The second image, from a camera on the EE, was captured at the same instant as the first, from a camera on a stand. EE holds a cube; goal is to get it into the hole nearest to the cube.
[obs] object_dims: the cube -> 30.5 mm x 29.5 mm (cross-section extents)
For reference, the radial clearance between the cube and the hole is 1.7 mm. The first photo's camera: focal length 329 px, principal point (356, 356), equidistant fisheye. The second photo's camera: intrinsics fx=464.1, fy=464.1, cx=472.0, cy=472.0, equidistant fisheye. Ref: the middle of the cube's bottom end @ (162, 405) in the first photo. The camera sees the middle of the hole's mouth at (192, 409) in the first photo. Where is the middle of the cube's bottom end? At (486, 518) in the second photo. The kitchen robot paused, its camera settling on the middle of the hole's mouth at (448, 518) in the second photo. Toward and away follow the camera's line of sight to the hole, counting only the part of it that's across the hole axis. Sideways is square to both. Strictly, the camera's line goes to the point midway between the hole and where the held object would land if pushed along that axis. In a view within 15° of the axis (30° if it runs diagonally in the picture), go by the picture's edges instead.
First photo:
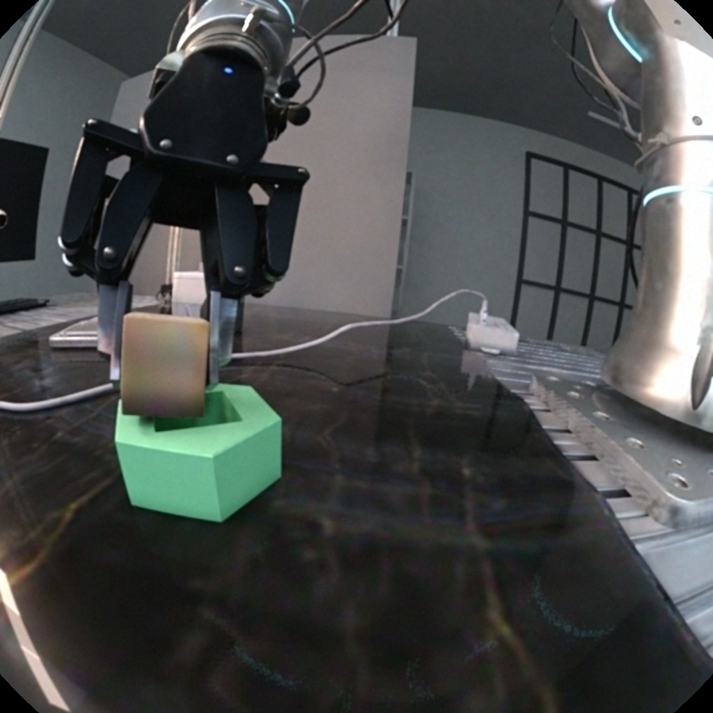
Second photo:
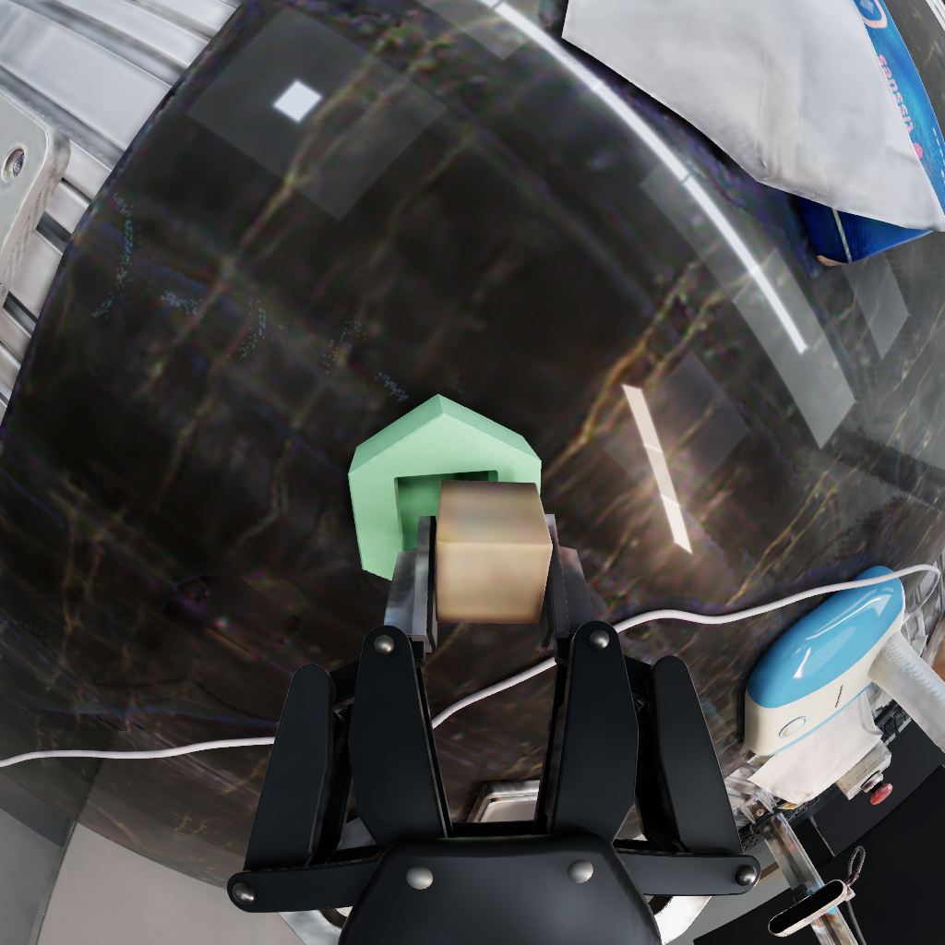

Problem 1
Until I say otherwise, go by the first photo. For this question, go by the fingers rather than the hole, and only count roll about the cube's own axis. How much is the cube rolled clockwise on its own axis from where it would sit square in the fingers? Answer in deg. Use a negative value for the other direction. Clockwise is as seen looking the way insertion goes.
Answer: 3

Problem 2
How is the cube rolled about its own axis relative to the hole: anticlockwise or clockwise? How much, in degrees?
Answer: clockwise, 3°

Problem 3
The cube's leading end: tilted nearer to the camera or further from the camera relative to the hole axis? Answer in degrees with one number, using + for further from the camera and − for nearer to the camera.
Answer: -6

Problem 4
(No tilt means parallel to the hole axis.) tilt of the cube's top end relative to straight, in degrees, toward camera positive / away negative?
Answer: -6°

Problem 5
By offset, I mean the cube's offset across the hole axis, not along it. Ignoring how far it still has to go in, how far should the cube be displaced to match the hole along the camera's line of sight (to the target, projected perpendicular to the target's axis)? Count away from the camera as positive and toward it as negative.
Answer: +1.4 mm

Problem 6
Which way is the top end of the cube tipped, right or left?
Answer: It's tipped right.

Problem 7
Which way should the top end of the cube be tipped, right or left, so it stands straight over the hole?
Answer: It should be tipped left.
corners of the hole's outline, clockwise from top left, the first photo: (150, 397), (223, 390), (244, 421), (154, 432)
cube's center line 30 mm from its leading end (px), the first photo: (166, 327)
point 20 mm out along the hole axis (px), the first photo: (190, 360)
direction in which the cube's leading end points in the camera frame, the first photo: [-0.14, 0.99, 0.10]
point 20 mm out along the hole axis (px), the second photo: (453, 549)
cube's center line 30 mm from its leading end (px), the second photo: (490, 578)
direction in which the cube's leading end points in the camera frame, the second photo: [-0.01, -0.47, 0.88]
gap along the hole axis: 3.3 mm
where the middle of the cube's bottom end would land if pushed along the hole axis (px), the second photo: (484, 514)
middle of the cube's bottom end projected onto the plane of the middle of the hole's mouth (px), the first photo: (163, 412)
